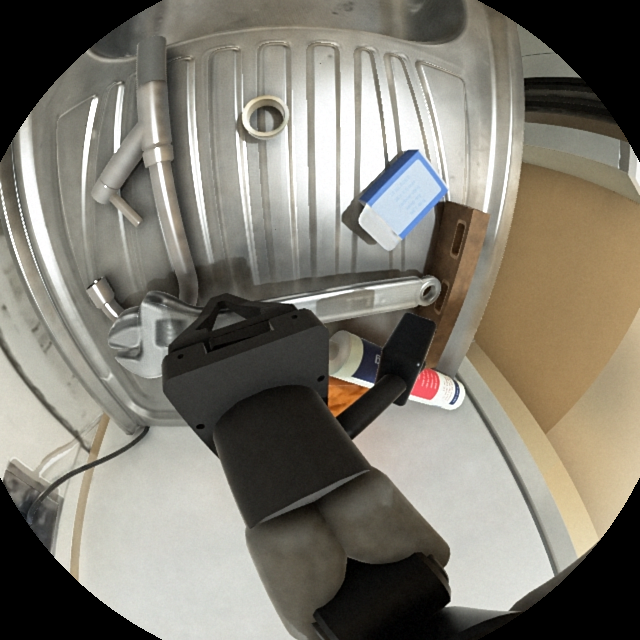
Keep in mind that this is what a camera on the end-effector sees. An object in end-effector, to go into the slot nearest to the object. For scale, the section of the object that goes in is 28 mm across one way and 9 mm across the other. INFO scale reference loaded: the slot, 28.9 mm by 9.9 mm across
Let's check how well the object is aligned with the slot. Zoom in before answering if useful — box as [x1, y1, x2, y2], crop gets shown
[360, 220, 480, 340]
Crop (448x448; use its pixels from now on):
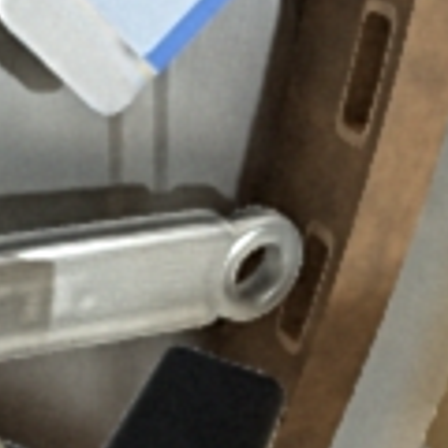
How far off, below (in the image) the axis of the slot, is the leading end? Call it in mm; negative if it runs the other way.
-8
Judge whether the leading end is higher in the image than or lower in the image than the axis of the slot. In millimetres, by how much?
Higher, 8 mm
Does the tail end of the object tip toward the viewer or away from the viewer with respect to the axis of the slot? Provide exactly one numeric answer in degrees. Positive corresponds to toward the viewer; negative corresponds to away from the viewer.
1.7
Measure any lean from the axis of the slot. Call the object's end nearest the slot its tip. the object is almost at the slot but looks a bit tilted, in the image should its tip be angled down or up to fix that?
its tip should be angled down.
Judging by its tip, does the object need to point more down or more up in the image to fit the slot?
down
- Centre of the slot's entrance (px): (303, 288)
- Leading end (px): (293, 257)
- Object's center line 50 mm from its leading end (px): (128, 283)
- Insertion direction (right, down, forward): [0.98, -0.06, 0.18]
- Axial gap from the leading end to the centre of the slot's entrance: 2 mm
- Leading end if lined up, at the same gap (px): (297, 288)
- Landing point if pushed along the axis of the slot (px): (298, 257)
